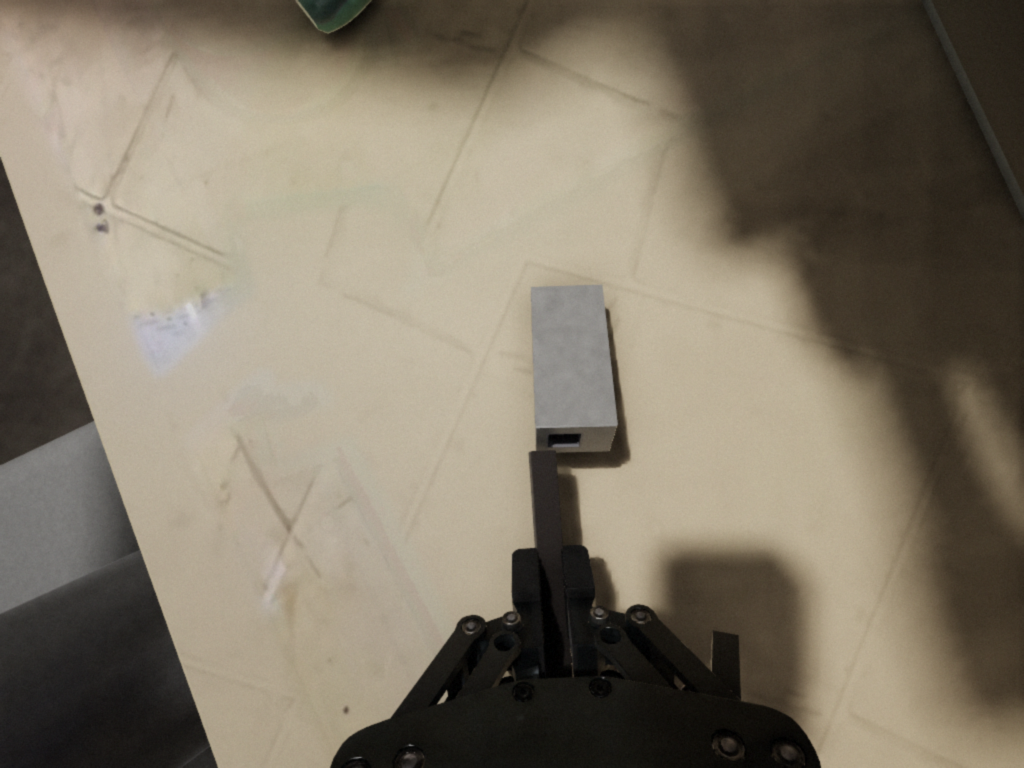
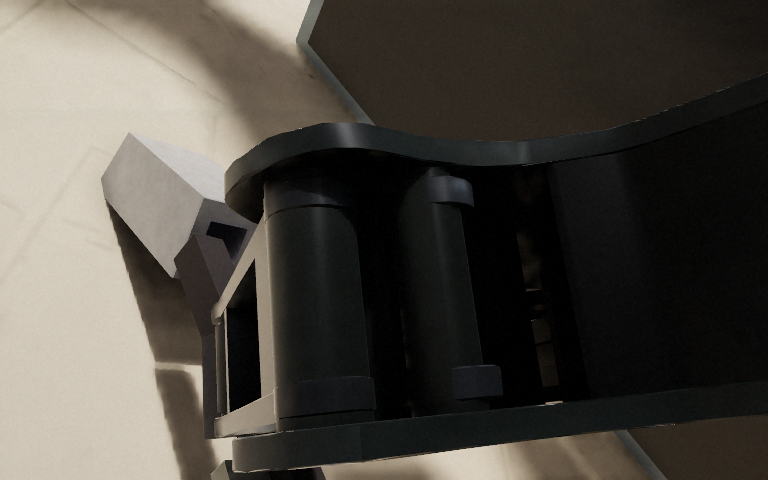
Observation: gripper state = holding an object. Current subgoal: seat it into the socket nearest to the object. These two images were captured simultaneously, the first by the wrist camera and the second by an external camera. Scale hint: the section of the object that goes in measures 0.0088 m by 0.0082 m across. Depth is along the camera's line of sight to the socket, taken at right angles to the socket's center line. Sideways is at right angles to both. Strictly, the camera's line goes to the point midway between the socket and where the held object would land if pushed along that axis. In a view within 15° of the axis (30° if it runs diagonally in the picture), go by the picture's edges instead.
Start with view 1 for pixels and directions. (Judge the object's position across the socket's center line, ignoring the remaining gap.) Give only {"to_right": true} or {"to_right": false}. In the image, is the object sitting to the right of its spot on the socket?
{"to_right": false}
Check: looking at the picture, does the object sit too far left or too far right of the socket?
Too far left
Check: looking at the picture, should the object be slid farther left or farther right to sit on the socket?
Farther right
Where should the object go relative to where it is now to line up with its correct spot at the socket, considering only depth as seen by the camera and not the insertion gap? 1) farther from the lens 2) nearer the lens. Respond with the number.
2
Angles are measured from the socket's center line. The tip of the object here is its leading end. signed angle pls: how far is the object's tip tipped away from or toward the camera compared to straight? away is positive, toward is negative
-21°
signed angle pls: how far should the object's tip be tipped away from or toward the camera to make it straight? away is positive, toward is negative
+21°
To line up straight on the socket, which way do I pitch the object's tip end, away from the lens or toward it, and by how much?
Away from the lens, 21°
